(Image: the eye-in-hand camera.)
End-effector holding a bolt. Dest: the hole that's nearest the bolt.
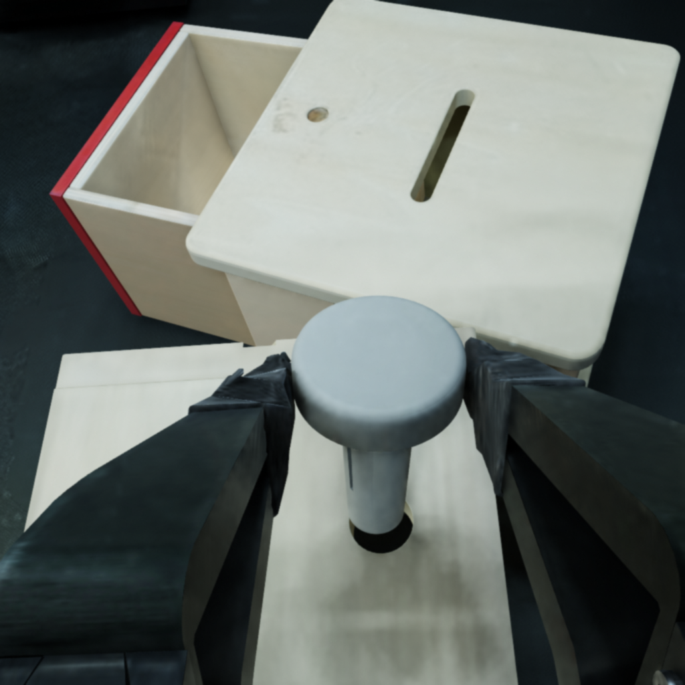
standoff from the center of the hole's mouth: 10 mm
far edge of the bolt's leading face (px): [369, 486]
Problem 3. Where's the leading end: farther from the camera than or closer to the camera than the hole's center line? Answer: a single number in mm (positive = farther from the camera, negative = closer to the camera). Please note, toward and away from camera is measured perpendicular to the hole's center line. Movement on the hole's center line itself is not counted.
0
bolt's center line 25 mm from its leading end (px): [376, 447]
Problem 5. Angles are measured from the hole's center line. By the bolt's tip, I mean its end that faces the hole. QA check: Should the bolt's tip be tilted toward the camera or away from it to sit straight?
The tip should be tilted 13° away from the camera.
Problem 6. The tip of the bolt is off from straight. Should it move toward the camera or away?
away
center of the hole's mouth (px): [380, 521]
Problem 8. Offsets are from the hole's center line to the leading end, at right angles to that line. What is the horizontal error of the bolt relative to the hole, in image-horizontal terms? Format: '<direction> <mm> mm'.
left 1 mm
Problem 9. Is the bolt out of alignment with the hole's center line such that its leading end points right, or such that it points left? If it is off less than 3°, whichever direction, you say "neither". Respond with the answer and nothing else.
left
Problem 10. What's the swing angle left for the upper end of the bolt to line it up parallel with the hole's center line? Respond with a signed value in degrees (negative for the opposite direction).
8
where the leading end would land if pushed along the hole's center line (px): [378, 522]
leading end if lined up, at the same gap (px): [378, 508]
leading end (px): [375, 509]
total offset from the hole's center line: 1 mm
